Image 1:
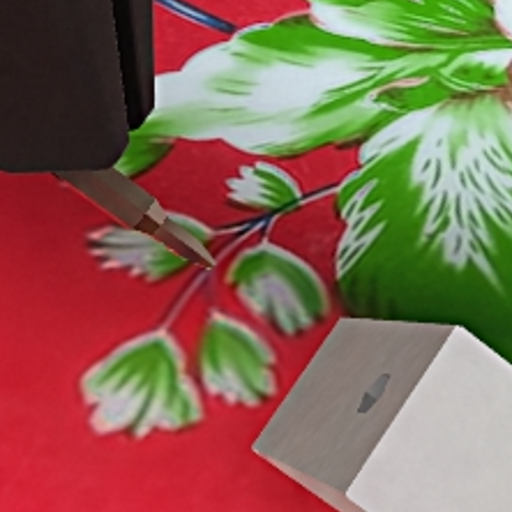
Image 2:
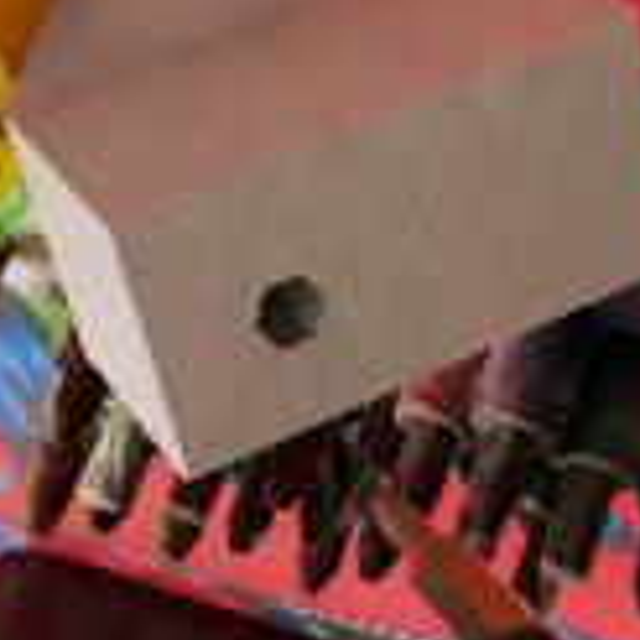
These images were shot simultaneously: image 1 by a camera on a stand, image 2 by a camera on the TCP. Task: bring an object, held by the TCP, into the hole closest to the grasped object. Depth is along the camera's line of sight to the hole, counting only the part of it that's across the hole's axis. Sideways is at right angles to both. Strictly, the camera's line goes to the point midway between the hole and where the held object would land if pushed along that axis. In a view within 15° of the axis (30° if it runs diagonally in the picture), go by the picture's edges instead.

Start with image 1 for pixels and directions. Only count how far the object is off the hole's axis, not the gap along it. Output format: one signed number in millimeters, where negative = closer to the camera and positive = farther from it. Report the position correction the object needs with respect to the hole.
4
